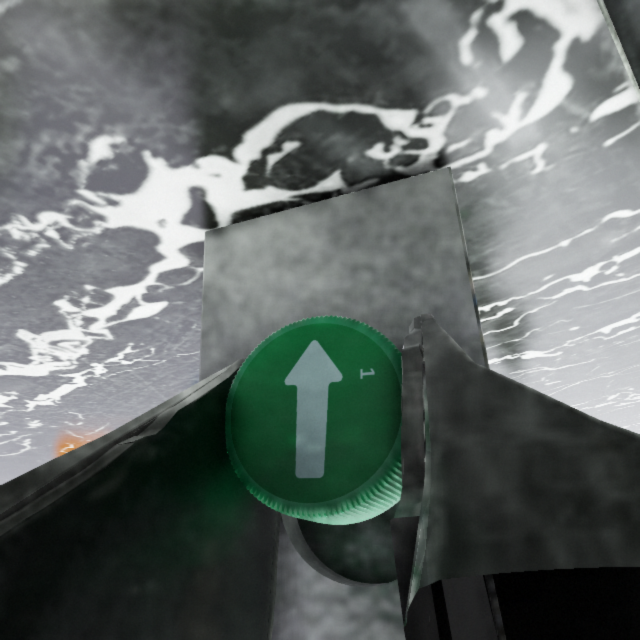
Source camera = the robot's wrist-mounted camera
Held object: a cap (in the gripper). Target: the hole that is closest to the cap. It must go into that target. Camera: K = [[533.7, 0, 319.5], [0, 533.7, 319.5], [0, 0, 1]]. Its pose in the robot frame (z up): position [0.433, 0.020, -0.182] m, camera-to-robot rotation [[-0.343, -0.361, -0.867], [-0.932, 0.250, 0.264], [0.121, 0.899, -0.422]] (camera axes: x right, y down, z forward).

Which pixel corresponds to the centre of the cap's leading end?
[339, 426]
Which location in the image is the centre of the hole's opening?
[358, 489]
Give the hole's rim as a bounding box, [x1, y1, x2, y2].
[279, 404, 447, 586]
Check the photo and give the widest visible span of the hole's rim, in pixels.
183
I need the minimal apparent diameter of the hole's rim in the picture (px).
168
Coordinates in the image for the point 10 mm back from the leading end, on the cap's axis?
[318, 412]
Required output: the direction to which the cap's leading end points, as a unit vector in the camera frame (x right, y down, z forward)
[0.33, 0.39, 0.86]
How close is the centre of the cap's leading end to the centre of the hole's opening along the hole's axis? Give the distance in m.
0.0173 m
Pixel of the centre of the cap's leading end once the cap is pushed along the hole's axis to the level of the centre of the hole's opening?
[367, 443]
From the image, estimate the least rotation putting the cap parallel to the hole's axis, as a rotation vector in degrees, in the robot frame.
[0, -1, 1]
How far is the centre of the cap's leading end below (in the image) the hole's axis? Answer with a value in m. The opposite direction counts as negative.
-0.0083
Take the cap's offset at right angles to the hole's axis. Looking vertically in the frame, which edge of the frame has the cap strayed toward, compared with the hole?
The top edge
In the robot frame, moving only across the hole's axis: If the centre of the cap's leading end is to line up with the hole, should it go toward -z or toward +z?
+z
